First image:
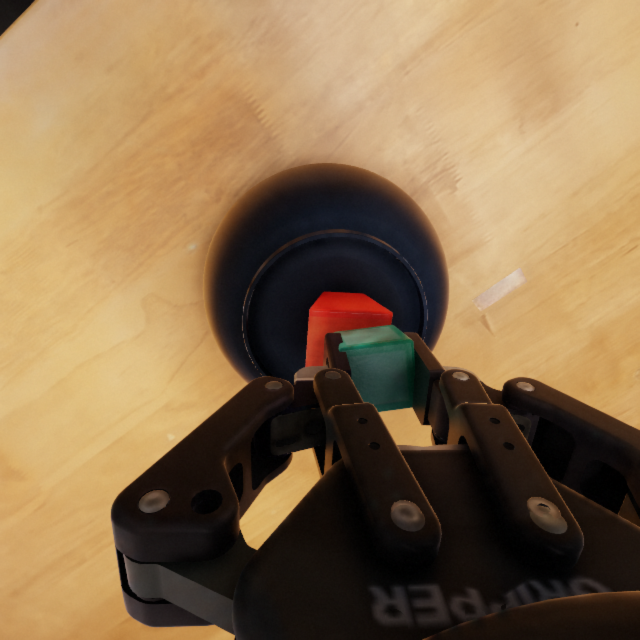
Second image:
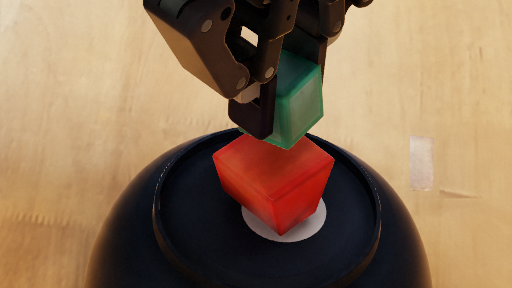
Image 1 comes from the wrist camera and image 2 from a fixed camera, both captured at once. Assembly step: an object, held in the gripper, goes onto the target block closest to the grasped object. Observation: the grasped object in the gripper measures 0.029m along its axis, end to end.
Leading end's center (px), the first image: [365, 357]
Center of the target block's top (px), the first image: [348, 347]
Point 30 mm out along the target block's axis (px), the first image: [358, 378]
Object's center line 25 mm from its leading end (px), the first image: [377, 375]
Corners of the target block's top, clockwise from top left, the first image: [309, 308], [393, 312], [383, 383], [304, 381]
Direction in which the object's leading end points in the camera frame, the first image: [-0.07, -0.19, 0.98]
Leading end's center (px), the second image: [281, 123]
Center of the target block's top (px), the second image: [273, 155]
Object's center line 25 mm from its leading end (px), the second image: [277, 78]
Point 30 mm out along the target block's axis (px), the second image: [278, 107]
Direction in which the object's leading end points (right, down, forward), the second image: [0.08, 0.77, 0.63]
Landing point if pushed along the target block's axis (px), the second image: [279, 146]
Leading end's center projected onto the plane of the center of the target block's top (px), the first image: [360, 343]
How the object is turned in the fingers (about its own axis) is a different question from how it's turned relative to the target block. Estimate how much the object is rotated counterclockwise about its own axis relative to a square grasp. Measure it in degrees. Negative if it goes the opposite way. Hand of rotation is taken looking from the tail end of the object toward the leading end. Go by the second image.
+8
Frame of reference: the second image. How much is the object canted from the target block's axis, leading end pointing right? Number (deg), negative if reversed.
+9
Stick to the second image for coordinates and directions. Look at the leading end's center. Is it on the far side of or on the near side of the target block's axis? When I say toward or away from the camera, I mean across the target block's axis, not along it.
Far side
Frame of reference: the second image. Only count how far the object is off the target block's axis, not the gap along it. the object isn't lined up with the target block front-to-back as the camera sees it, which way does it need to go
forward, toward the camera
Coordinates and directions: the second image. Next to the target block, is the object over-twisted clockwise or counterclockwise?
counterclockwise
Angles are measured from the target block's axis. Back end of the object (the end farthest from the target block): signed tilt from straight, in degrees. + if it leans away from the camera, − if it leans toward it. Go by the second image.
6°
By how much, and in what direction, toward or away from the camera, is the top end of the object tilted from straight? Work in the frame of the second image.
6° away from the camera
